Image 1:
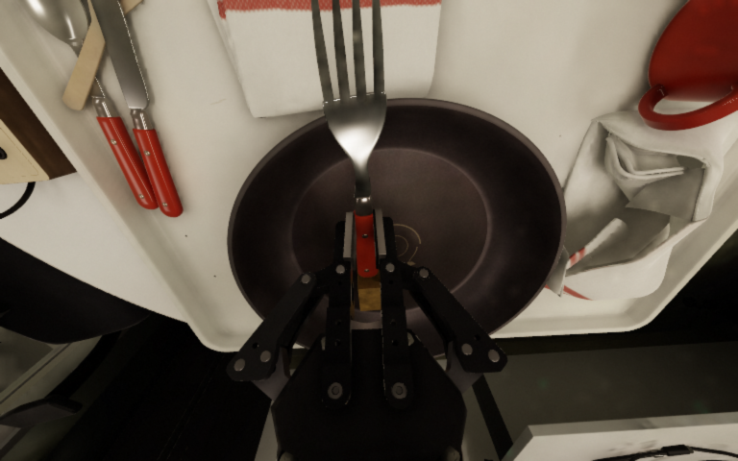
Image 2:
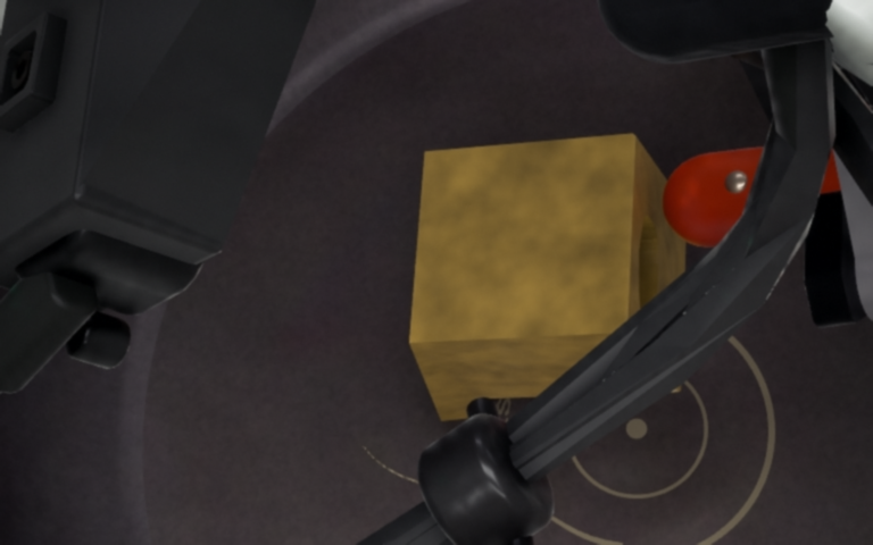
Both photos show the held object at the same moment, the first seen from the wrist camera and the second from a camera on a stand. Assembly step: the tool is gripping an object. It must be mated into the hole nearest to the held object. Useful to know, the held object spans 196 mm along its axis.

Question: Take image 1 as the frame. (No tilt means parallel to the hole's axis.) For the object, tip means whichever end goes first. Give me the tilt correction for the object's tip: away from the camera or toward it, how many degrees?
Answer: Toward the camera, 5°

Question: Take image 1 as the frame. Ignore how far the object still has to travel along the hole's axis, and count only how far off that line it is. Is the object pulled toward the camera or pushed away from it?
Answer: pulled

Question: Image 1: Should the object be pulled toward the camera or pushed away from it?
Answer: pushed

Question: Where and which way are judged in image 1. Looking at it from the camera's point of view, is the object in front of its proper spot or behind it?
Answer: front

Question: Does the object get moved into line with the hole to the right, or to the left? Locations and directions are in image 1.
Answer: right

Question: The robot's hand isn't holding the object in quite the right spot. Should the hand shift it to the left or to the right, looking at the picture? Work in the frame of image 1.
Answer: It should shift it to the right.
